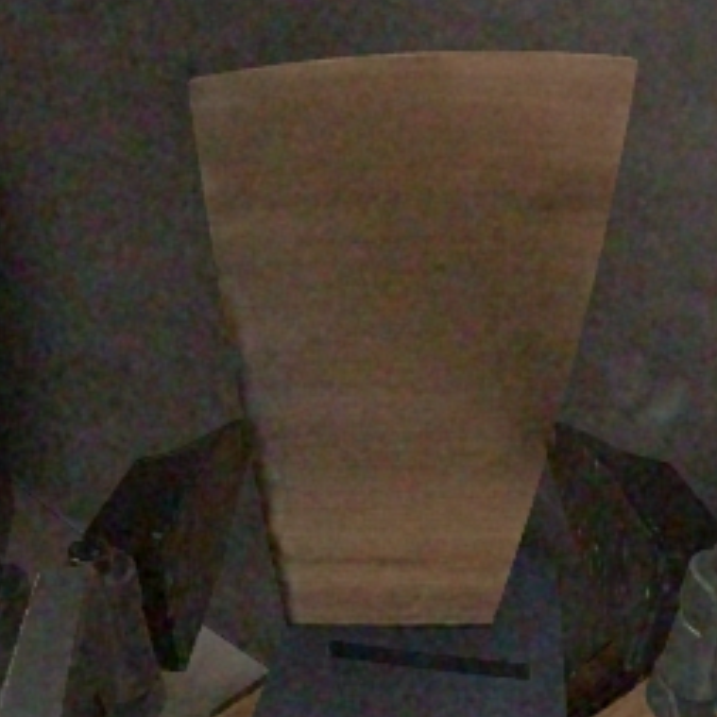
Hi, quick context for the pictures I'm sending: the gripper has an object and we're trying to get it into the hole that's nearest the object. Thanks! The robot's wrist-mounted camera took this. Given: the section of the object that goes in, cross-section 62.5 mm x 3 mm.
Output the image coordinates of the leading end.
(388, 623)
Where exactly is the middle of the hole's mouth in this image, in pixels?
(428, 661)
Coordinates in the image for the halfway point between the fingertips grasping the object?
(399, 427)
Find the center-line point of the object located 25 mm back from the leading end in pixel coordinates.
(392, 580)
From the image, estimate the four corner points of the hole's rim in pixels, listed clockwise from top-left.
(329, 639), (529, 663), (529, 680), (324, 655)
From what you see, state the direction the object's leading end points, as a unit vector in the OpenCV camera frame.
[0.02, 0.66, 0.75]
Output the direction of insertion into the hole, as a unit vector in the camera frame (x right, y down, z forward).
[0.00, 0.83, 0.56]
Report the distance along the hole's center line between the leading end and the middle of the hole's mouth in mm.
17 mm
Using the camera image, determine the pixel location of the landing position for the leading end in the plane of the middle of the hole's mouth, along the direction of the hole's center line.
(386, 659)
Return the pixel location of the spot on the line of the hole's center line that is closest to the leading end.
(432, 624)
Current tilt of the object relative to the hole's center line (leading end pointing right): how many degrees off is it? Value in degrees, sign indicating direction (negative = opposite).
-1
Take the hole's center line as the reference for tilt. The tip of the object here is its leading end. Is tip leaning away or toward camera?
away
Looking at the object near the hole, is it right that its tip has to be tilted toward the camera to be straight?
Yes
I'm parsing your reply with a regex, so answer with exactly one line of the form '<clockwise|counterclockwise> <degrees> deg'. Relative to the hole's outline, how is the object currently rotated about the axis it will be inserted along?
counterclockwise 9 deg
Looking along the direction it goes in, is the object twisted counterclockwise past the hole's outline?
Yes.
